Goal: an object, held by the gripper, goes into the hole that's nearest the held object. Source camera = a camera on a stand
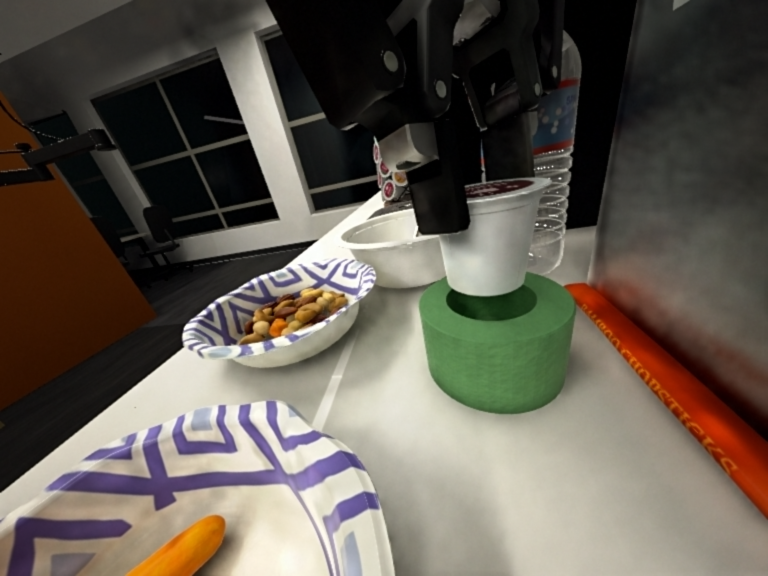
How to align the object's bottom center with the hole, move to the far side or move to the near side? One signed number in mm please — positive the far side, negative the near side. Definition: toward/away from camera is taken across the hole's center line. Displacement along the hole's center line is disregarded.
-1.0
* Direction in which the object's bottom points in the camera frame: [0.19, 0.89, 0.42]
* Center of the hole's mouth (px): (488, 296)
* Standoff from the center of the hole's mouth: 9.1 mm
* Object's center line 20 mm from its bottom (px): (483, 242)
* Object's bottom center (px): (484, 280)
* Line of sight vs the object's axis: 64.0 degrees
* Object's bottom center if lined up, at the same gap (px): (488, 281)
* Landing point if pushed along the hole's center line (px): (484, 295)
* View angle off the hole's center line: 59.9 degrees

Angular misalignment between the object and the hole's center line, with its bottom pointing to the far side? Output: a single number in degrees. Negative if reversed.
-0.6

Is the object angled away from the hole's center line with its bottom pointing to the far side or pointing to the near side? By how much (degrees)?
0.6 degrees to the near side
